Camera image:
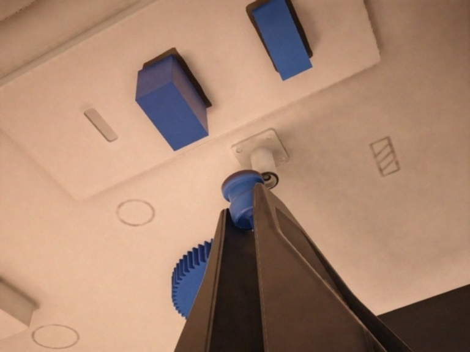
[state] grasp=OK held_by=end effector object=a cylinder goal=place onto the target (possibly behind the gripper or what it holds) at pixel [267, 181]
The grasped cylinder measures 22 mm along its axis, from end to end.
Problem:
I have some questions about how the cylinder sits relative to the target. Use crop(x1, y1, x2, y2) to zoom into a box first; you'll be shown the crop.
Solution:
crop(160, 110, 310, 260)
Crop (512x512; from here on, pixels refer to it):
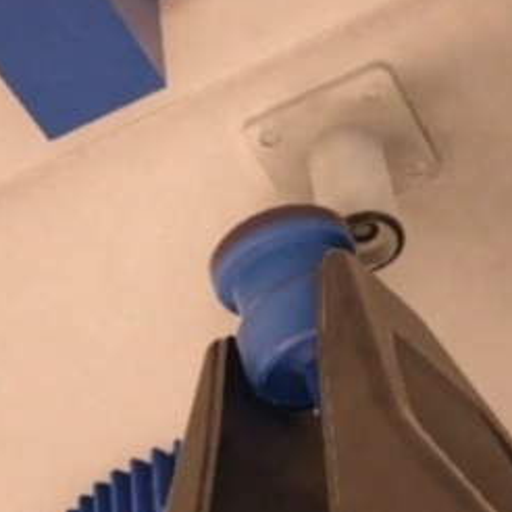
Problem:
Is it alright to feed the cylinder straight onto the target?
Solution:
Not yet. Tilt the cylinder's rear end 8° left and 11° toward the camera, pivoting on its leading end. Move the cylinder 8.8 mm right and 5.8 mm away from the camera. Then slide it straight on.
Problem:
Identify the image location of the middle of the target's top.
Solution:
[365, 245]
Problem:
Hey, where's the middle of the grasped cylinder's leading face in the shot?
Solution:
[278, 249]
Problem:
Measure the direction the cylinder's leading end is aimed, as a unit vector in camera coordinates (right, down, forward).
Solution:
[-0.27, -0.75, 0.60]
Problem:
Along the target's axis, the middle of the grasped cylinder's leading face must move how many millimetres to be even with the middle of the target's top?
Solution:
4.3 mm
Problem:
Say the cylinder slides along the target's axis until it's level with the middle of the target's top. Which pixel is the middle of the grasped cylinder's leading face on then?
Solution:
[273, 221]
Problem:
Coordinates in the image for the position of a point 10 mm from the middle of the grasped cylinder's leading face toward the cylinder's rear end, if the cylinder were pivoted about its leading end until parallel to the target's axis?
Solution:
[290, 320]
